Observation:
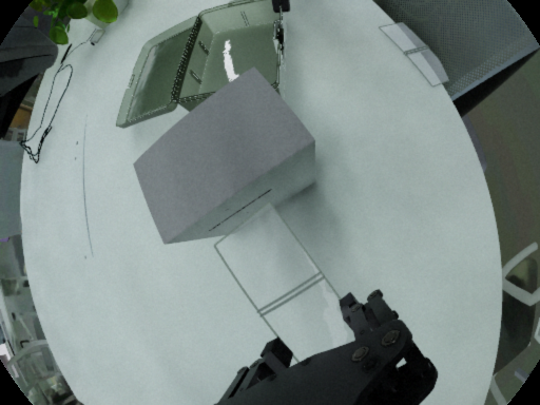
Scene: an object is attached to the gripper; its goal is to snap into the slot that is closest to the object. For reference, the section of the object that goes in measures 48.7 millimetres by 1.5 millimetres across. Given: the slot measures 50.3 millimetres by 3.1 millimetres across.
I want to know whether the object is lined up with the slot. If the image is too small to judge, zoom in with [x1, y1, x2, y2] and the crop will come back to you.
[130, 120, 390, 380]
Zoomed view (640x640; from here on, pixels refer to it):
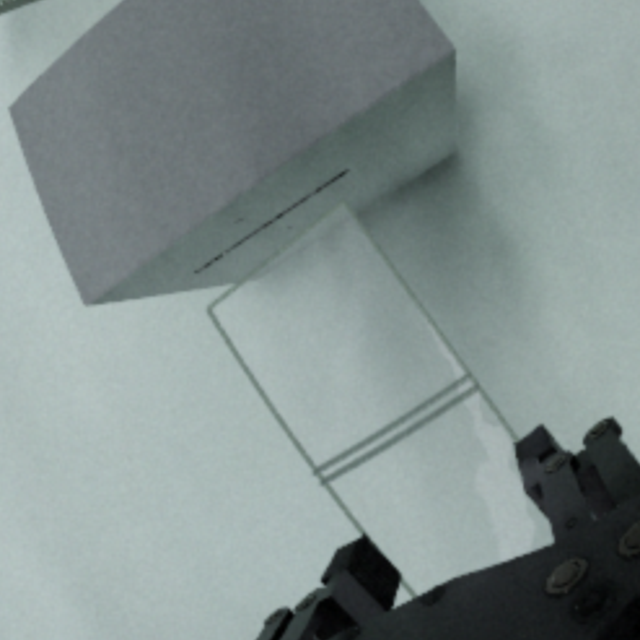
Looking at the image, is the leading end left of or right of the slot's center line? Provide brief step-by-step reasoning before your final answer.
Leading end at [271, 256], slot at [268, 223]
Gap along the axis ≈ 7.7 mm
Pushed straight in, it lands at [256, 231]
Its miss has a component of 13.7 px left
Scale that way ≈ 3.84 px/mm
Offset = 13.7 / 3.84 = 3.6 mm
Answer: Left
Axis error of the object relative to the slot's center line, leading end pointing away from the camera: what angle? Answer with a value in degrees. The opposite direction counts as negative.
4
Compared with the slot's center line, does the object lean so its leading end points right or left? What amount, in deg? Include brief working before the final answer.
Leading end at [271, 256]
50 mm back along its center line: [383, 418]
If it were straight, that would be at [372, 423]
The difference has a component of 12.2 px right
At about 3.99 px/mm, that's 12.2 / 3.99 = 3.1 mm
Its rear end leans asin(3.1 / 50) = 4° that way, so its leading end points left
Answer: 4° left
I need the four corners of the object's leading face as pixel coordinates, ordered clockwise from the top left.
[204, 308], [343, 198], [345, 198], [207, 308]
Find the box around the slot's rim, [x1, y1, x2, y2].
[192, 169, 349, 273]
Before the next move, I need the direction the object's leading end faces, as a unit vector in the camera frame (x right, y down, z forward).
[-0.57, -0.78, 0.24]
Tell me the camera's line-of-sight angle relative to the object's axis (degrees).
76
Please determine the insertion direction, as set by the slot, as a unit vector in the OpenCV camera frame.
[-0.52, -0.84, 0.18]
